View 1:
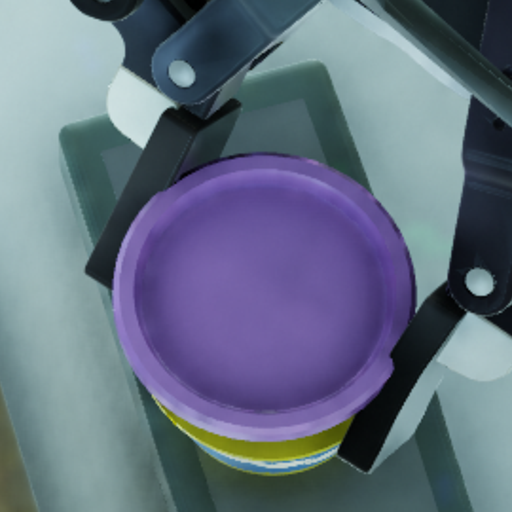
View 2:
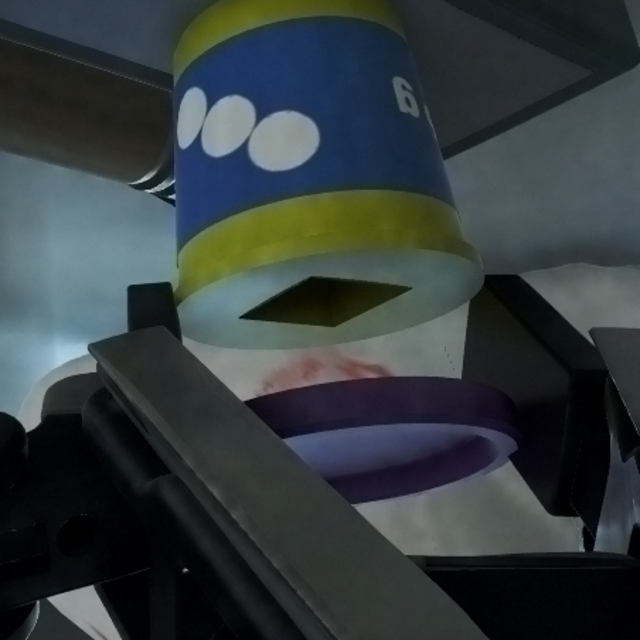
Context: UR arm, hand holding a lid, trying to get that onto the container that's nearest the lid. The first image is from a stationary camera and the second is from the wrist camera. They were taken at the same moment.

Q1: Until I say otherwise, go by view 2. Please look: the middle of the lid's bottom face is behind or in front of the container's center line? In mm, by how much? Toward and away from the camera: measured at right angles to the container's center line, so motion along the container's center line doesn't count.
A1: Behind, 1 mm
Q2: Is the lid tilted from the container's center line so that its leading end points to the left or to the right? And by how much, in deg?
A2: Left, 1.2°
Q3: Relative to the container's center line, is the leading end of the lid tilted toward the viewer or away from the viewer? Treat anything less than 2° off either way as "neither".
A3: Away
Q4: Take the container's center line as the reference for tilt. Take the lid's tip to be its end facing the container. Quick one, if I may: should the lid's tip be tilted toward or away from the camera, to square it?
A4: Toward
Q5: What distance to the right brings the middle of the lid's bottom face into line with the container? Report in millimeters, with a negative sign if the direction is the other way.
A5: 1
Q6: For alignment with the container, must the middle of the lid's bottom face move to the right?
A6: Yes
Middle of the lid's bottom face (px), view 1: x=263, y=300
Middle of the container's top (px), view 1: x=271, y=327
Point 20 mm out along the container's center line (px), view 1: x=271, y=300
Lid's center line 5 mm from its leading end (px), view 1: x=265, y=291
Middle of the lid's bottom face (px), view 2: x=335, y=434
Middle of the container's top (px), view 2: x=324, y=305
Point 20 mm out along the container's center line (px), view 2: x=342, y=432
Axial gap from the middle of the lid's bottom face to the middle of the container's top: 20 mm
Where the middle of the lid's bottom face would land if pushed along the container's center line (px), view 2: x=316, y=308
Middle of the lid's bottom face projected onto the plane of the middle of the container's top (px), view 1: x=264, y=327
